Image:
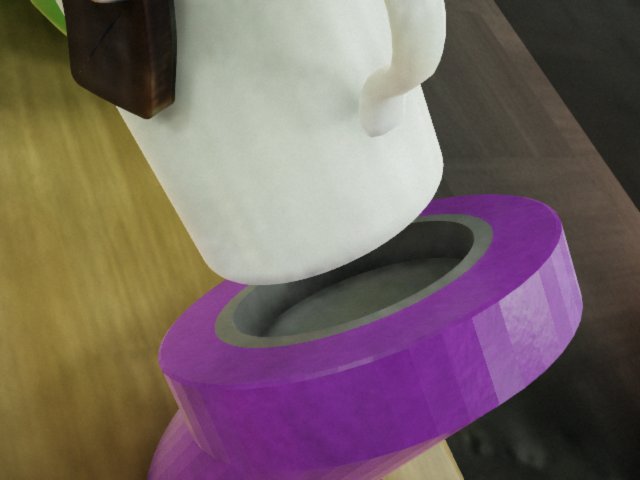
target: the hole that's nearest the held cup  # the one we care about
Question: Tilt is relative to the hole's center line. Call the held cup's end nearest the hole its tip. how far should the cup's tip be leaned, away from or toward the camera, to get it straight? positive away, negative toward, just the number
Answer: -10.9°
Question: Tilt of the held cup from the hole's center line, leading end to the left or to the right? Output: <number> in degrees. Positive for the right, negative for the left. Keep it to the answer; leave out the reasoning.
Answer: 3.2
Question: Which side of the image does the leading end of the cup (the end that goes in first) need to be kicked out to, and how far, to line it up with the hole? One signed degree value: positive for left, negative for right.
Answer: 3.2°
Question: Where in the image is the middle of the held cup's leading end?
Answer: [328, 219]
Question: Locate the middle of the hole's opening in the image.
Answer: [350, 272]
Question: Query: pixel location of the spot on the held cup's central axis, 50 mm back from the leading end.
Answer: [250, 41]
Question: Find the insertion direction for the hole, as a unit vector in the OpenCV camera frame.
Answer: [0.34, 0.91, 0.25]
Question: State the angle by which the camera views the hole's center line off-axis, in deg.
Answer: 72.0 degrees
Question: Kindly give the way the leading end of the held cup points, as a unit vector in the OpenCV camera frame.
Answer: [0.37, 0.82, 0.43]
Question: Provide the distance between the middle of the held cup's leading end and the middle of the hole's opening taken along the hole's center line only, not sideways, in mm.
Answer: 16 mm
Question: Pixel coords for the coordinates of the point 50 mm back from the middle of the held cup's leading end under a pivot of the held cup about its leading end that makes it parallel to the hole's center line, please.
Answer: [260, 34]
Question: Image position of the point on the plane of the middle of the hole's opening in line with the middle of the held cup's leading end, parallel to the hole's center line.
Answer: [348, 273]
